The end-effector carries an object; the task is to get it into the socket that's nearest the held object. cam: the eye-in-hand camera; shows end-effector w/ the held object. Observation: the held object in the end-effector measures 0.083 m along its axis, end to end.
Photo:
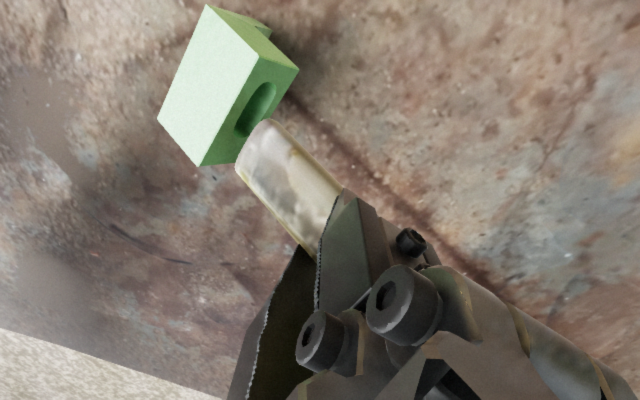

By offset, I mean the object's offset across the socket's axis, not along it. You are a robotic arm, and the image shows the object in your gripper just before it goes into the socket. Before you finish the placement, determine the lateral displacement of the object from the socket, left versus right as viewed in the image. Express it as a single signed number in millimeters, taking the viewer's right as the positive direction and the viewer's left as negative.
-8.7 mm
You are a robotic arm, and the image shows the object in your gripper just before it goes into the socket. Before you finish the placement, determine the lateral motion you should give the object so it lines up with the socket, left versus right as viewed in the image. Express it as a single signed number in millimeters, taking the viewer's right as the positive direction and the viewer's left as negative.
+8.7 mm
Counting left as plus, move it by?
-8.7 mm
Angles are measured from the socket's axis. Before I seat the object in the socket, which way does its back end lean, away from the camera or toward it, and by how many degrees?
Toward the camera, by 7 degrees.
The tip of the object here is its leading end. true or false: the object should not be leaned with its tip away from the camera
true
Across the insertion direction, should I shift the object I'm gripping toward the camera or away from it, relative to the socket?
I should shift it away from the camera.
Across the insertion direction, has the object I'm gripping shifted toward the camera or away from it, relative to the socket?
It has shifted toward the camera.
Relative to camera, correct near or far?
Far
